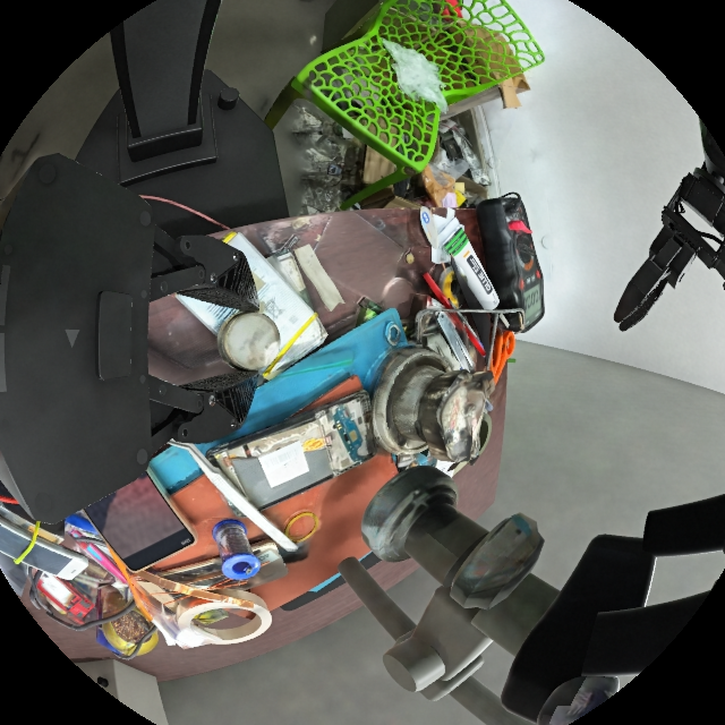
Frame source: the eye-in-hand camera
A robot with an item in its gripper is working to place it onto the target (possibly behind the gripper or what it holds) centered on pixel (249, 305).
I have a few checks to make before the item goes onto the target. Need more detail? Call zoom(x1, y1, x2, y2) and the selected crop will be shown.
zoom(50, 160, 390, 500)
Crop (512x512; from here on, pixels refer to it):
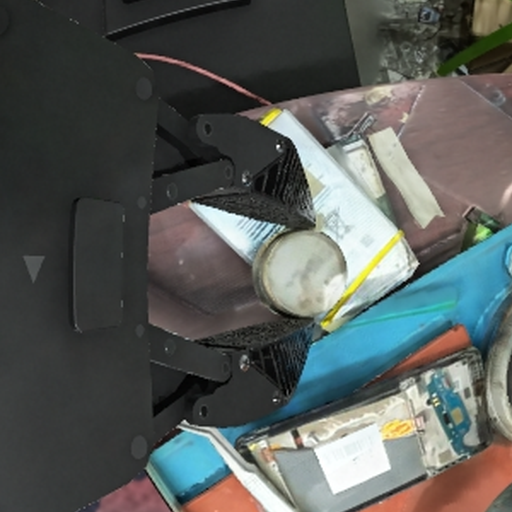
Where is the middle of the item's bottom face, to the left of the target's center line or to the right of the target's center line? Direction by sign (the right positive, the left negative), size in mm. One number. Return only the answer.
-6.4
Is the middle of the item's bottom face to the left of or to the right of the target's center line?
left
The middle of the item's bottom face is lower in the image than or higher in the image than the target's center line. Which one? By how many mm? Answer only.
24.9 mm lower
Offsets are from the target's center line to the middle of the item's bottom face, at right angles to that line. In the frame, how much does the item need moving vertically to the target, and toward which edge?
24.9 mm, toward the top edge
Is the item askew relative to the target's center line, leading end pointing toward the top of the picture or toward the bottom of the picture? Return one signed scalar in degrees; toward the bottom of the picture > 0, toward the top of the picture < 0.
+8
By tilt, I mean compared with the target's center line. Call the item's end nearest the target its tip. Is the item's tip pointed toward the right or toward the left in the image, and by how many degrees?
Toward the left, 8°
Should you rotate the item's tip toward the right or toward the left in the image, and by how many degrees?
Toward the right, 8°
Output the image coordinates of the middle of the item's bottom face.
[294, 273]
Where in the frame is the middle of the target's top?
[300, 218]
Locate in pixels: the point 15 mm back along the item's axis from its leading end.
[304, 273]
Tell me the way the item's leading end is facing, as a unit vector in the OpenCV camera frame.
[-0.64, -0.06, 0.77]
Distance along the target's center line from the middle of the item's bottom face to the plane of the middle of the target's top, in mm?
Hard to tell when looking along the axis: about 0 to 23 mm. A look from the side would help.
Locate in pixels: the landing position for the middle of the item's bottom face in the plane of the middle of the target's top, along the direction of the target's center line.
[290, 269]
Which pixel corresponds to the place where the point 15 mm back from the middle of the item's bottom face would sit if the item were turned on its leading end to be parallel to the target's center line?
[300, 278]
